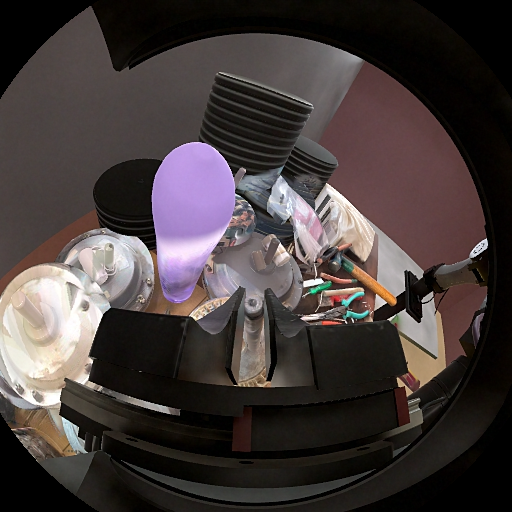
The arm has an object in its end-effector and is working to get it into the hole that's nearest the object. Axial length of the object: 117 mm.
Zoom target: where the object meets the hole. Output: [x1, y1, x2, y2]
[190, 320, 290, 420]
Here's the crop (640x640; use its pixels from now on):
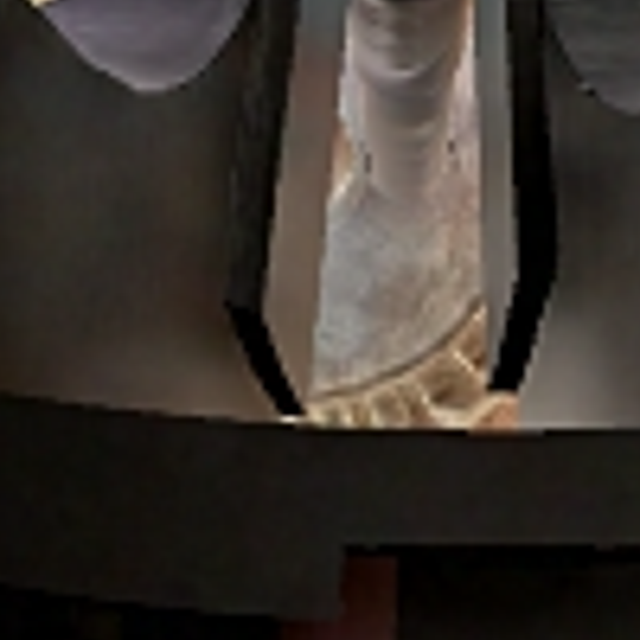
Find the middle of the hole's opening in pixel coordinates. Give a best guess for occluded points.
(284,150)
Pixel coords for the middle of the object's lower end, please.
(406,167)
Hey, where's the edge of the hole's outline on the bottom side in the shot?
(281,220)
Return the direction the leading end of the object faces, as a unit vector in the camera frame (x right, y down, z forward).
[-0.01, 0.63, 0.78]
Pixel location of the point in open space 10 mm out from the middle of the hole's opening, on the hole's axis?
(298,137)
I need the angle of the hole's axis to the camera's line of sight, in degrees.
20°
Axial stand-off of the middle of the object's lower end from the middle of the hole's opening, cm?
Unclear from this far: roughly 1.20 to 3.80 cm. A closer look would settle it.
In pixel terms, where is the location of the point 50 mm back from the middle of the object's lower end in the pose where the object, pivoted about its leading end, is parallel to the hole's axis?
(519,91)
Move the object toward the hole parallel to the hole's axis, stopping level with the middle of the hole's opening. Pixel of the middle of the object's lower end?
(378,185)
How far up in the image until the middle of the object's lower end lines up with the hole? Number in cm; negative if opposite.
+0.52
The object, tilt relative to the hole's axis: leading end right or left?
Right
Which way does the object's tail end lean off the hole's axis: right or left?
Left
